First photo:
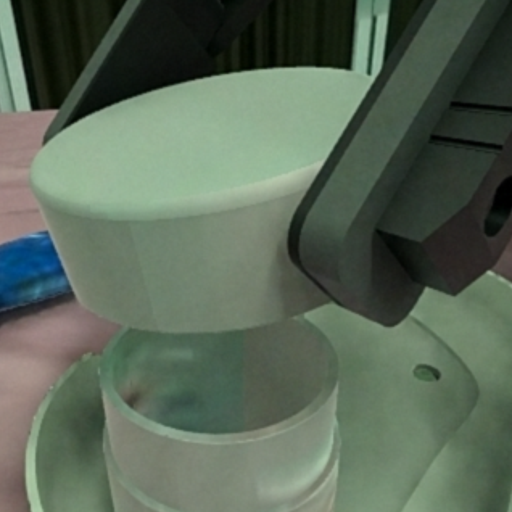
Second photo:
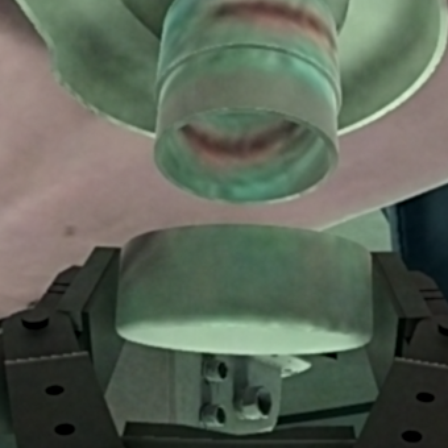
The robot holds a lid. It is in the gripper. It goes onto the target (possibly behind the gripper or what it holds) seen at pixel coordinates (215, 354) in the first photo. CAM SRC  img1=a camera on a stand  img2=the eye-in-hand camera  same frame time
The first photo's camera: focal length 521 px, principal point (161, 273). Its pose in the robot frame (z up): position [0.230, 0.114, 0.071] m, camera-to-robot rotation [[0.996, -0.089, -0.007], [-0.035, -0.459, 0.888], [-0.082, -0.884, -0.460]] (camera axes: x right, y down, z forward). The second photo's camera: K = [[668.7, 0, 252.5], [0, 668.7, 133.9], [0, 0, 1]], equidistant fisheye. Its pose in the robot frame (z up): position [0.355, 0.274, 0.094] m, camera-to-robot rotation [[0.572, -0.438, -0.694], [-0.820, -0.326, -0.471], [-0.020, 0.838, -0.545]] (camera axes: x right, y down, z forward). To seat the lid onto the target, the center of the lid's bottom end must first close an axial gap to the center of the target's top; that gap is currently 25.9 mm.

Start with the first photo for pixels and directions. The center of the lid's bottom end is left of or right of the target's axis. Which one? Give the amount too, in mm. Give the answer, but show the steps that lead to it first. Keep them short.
Leading end at (221, 228), target at (215, 354)
Gap along the axis ≈ 25.9 mm
Pushed straight on, it lands at (225, 352)
Its miss has a component of 10.0 px right
Scale that way ≈ 5.19 px/mm
Offset = 10.0 / 5.19 = 1.9 mm
=> 1.9 mm right

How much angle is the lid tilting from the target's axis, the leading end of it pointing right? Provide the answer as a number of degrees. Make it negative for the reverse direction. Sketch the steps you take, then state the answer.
Leading end at (221, 228)
10 mm back along its center line: (212, 174)
If it were straight, that would be at (220, 171)
The difference has a component of 7.5 px left
At about 6.23 px/mm, that's 7.5 / 6.23 = 1.2 mm
Its rear end leans asin(1.2 / 10) = 7° that way, so its leading end points right
=> +7

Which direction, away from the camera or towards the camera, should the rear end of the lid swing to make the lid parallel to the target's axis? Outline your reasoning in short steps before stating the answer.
If it were straight, the lid would be seen about 67° from end-on
It's seen about 62° from end-on
Its rear end leans 67 - 62 = 5° towards the camera, so its leading end points away from the camera
=> away
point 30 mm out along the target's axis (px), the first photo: (209, 208)
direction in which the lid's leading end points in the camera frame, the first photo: [0.21, 0.82, 0.53]
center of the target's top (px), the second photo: (245, 162)
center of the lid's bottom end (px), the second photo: (246, 258)
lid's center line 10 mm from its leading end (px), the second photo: (244, 302)
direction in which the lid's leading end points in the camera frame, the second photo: [0.03, -0.91, 0.41]
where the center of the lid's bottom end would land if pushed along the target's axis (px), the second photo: (248, 158)

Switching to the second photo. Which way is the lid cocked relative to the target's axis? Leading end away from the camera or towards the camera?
towards

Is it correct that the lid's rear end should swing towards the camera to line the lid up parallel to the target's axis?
yes
